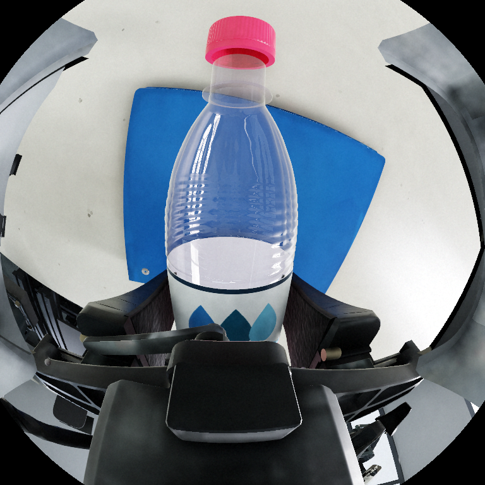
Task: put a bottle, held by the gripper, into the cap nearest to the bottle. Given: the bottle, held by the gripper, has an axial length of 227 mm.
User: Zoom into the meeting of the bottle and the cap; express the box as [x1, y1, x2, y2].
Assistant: [110, 0, 380, 270]
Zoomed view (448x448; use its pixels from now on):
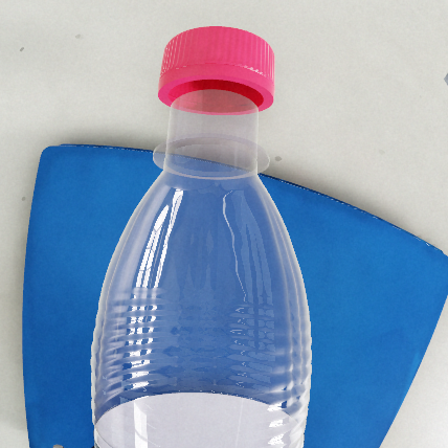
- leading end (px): [214, 111]
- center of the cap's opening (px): [215, 97]
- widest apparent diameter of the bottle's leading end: 88 px
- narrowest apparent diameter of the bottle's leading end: 41 px
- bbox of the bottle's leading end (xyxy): [170, 89, 258, 130]
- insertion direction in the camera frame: [0.06, -0.87, -0.49]
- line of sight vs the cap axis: 67 degrees
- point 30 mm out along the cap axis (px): [208, 193]
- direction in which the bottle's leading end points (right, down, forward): [0.05, -0.95, -0.32]
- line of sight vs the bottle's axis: 59 degrees
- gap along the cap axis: 0.3 cm
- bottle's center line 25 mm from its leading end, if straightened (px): [208, 188]
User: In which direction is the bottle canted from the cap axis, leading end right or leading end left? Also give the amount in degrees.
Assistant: 0 degrees
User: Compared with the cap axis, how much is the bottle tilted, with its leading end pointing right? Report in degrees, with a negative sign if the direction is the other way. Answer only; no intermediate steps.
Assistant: 0
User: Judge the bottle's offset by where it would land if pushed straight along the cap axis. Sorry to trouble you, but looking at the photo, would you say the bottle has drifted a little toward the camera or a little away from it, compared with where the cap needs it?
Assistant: away
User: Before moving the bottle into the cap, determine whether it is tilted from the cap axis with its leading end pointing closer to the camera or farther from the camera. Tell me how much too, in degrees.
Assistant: 11 degrees farther
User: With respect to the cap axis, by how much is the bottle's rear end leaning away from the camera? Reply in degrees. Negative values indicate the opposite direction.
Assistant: -11
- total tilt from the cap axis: 11 degrees
